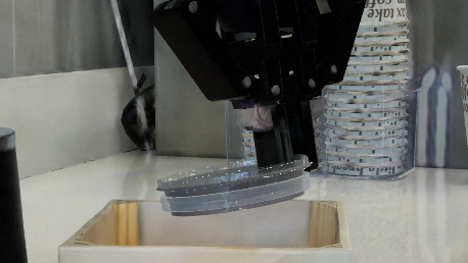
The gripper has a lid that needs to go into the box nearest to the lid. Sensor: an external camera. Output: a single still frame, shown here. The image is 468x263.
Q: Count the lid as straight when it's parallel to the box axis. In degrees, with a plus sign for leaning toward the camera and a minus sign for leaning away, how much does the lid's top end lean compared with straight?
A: -4°
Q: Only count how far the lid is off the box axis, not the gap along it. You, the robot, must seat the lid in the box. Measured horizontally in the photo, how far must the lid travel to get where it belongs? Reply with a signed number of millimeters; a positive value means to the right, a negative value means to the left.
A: -11 mm
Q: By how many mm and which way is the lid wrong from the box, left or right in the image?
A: 11 mm right
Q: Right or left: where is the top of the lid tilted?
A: left
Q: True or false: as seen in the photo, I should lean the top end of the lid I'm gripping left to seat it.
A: False
